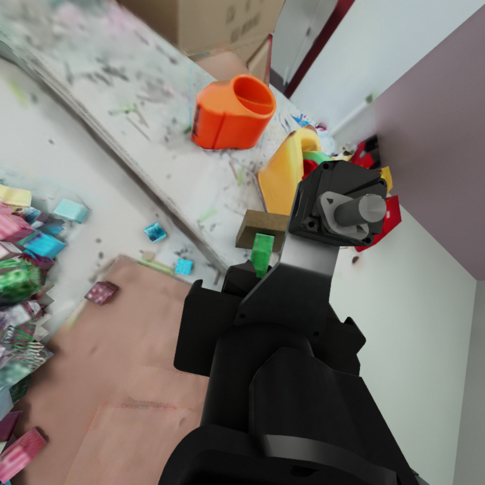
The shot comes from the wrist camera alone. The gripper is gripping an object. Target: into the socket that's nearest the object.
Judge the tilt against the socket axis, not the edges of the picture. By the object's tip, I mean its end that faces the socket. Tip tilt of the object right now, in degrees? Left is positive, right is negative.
-8.0°
